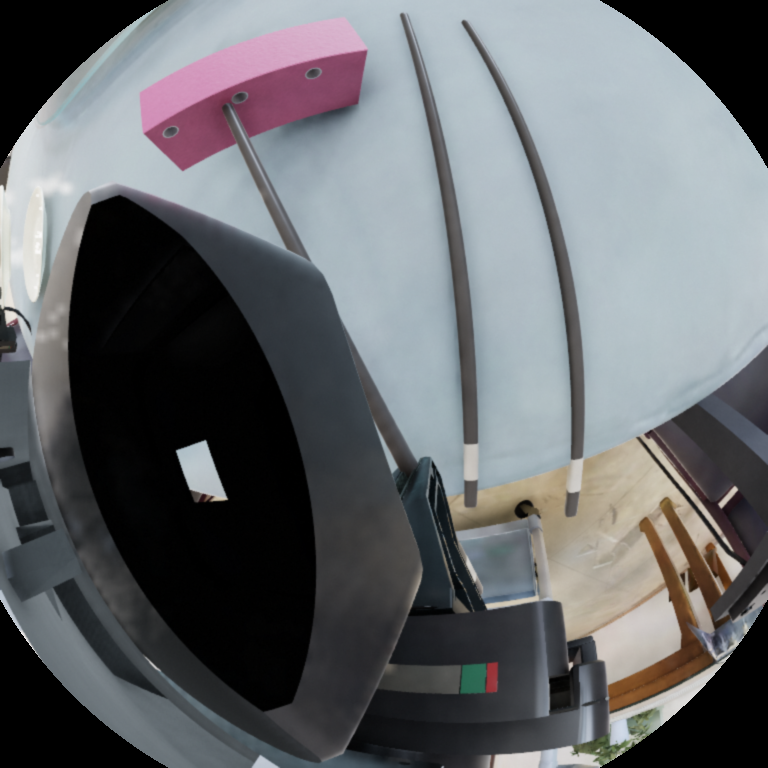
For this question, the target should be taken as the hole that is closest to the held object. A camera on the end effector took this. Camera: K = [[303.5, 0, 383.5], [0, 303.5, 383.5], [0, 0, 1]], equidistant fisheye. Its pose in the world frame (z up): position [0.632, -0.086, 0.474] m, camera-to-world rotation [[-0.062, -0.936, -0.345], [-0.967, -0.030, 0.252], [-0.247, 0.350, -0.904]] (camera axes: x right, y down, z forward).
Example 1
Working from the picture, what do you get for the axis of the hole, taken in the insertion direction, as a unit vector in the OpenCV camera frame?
[-0.36, -0.90, -0.25]
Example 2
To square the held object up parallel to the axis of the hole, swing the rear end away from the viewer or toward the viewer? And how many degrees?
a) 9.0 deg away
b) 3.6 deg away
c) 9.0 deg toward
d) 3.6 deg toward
d
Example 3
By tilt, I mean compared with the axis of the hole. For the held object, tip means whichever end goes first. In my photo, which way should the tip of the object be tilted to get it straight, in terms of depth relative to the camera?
Away from the camera
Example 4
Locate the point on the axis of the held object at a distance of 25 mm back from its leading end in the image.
(246, 148)
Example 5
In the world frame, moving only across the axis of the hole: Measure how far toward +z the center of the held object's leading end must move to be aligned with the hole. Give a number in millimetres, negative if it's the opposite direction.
-2.0
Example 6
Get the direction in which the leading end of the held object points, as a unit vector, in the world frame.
[0.93, 0.36, 0.10]
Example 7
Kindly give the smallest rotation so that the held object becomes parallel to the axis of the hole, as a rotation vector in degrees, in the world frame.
[-2, 5, -3]
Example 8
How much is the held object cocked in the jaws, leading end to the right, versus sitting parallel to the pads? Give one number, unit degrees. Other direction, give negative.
+0.1
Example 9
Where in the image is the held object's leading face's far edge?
(227, 108)
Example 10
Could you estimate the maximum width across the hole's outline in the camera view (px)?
15
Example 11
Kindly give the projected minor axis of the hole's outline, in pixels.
9
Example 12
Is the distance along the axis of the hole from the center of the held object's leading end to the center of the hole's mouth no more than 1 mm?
yes
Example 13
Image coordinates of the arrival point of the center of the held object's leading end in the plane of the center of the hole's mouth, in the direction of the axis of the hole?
(225, 104)
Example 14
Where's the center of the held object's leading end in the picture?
(226, 105)
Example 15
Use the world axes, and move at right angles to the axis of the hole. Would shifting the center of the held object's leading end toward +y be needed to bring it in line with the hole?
no
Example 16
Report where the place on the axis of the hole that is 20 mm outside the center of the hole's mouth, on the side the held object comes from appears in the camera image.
(251, 130)
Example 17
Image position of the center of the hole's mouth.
(239, 97)
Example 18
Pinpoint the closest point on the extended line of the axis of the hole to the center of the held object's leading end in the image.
(240, 98)
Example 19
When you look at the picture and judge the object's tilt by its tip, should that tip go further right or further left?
The tip should go further right.
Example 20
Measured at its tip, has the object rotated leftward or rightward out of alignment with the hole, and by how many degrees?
Leftward, 5.0°
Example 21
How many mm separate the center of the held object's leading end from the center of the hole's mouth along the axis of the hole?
0.8 mm
